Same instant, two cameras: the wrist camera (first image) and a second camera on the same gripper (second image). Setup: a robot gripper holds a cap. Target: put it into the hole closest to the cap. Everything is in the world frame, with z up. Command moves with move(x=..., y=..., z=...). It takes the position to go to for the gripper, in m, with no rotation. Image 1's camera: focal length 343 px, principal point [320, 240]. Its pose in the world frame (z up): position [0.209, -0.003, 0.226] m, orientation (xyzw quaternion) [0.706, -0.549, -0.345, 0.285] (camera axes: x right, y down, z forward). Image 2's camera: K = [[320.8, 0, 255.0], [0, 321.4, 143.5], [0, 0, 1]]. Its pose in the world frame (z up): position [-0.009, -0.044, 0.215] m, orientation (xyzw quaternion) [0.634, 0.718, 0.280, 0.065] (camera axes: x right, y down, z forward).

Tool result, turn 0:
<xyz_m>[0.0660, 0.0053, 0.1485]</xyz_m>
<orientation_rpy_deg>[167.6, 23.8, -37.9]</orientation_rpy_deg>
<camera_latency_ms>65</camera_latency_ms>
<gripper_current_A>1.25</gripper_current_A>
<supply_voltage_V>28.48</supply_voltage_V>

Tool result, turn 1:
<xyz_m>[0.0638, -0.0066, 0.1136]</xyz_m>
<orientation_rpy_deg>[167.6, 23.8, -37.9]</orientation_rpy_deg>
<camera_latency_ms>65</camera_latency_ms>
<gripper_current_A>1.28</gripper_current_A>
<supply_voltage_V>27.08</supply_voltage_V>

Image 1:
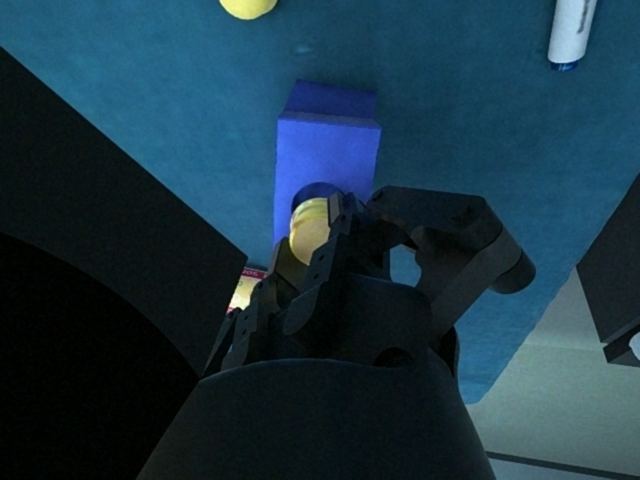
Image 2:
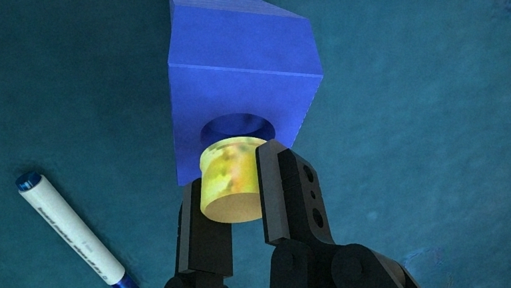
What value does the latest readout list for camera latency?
65 ms

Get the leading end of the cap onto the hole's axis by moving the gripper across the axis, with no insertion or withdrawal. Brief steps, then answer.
Now at [0.0638, -0.0066, 0.1136]
Move by [0.0032, 0.0007, -0.0016]
x: 0.0638 + 0.0032 = 0.0670
y: -0.0066 + 0.0007 = -0.0059
z: 0.1136 - 0.0016 = 0.1120
Answer: move(x=0.0670, y=-0.0059, z=0.1120)

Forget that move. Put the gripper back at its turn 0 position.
move(x=0.0660, y=0.0053, z=0.1485)
